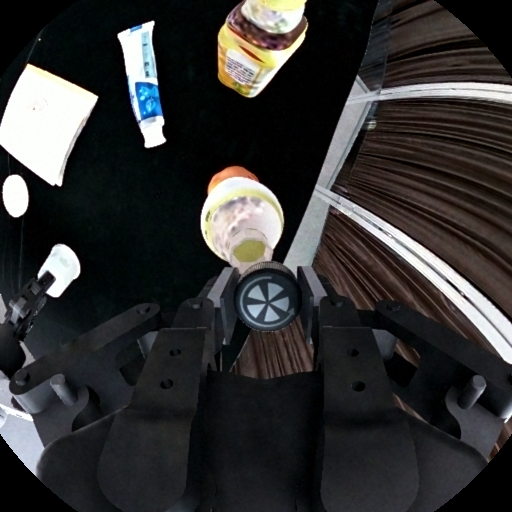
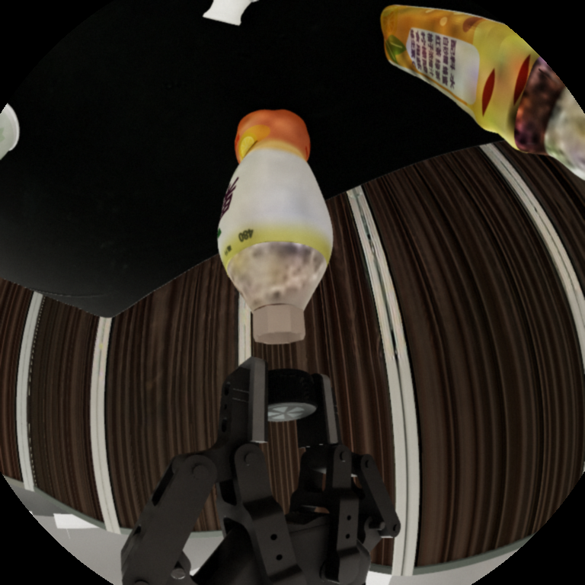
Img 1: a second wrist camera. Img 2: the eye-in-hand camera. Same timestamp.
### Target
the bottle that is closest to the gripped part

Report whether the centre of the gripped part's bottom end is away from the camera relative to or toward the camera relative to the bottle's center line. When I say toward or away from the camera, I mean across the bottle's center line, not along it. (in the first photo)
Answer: away
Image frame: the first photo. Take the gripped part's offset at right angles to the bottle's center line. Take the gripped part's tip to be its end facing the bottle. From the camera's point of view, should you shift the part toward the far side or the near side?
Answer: The near side
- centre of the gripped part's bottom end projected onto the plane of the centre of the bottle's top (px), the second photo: (278, 343)
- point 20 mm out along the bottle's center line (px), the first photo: (256, 277)
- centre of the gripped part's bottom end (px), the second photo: (281, 383)
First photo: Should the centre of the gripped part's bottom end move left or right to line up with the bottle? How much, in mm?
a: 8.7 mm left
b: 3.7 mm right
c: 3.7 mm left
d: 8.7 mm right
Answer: c
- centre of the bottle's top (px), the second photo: (279, 338)
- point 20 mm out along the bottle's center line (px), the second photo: (281, 380)
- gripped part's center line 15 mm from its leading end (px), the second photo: (284, 411)
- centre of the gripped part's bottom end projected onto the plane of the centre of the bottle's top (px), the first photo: (261, 269)
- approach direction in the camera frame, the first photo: [-0.15, -0.49, 0.86]
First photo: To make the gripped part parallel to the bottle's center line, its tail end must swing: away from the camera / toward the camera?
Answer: away
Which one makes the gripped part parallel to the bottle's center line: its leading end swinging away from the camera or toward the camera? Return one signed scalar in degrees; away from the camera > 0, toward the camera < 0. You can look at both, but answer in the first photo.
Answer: -21
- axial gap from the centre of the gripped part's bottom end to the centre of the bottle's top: 20.9 mm
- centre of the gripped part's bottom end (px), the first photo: (268, 290)
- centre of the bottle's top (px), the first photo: (251, 257)
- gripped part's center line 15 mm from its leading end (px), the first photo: (267, 302)
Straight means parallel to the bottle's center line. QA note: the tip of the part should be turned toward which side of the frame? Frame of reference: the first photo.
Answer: Left
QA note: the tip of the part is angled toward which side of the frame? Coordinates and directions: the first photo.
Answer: Right
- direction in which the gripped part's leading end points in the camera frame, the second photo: [-0.12, -0.68, 0.73]
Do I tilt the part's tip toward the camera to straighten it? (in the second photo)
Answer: Yes.
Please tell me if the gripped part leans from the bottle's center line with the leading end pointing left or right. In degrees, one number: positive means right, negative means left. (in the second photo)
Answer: -2
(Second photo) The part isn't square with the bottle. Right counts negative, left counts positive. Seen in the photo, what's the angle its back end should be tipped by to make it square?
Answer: 2°
